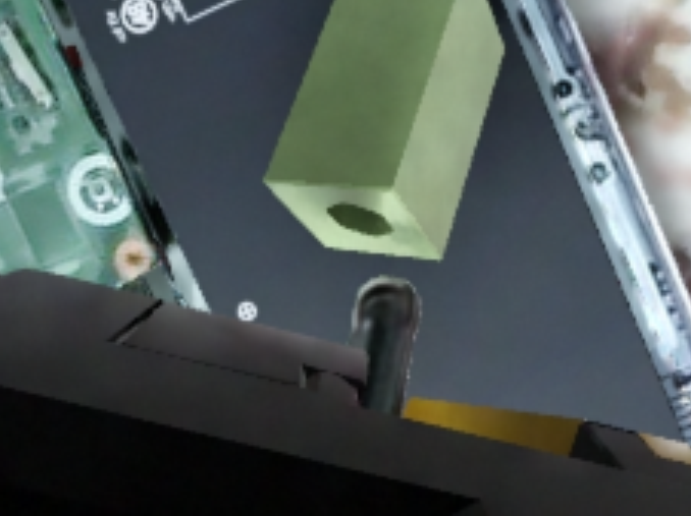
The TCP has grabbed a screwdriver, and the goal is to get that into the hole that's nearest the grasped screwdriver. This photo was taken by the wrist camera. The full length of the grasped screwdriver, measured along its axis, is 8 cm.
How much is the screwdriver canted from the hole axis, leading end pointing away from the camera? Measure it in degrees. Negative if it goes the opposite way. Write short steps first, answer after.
If it were straight, the screwdriver would be seen about 71° from end-on
It's seen about 66° from end-on
Its tail end leans 71 - 66 = 5° towards the camera, so its leading end points away from the camera
So: 5
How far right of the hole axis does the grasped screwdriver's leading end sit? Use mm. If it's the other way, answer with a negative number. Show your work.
Leading end at [392, 284], hole at [360, 220]
Gap along the axis ≈ 9.6 mm
Pushed straight in, it lands at [409, 230]
Its miss has a component of 50.5 px right
Scale that way ≈ 6.19 px/mm
Offset = 50.5 / 6.19 = 8.2 mm
So: 8.2
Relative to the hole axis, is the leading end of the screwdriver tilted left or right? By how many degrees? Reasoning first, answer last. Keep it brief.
Leading end at [392, 284]
10 mm back along its center line: [380, 343]
If it were straight, that would be at [373, 343]
The difference has a component of 6.4 px right
At about 6.62 px/mm, that's 6.4 / 6.62 = 1.0 mm
Its tail end leans asin(1.0 / 10) = 6° that way, so its leading end points left
So: left, 6 deg
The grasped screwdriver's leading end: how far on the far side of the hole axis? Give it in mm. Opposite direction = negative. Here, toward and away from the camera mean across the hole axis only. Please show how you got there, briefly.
Leading end at [392, 284], hole at [360, 220]
Gap along the axis ≈ 9.6 mm
Pushed straight in, it lands at [409, 230]
Its miss has a component of 5.8 px towards the camera
Scale that way ≈ 2.4 px/mm
Offset = 5.8 / 2.4 = 2.4 mm
So: -2.4
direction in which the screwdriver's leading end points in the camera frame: [0.21, -0.89, 0.40]
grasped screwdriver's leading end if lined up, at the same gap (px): [342, 273]
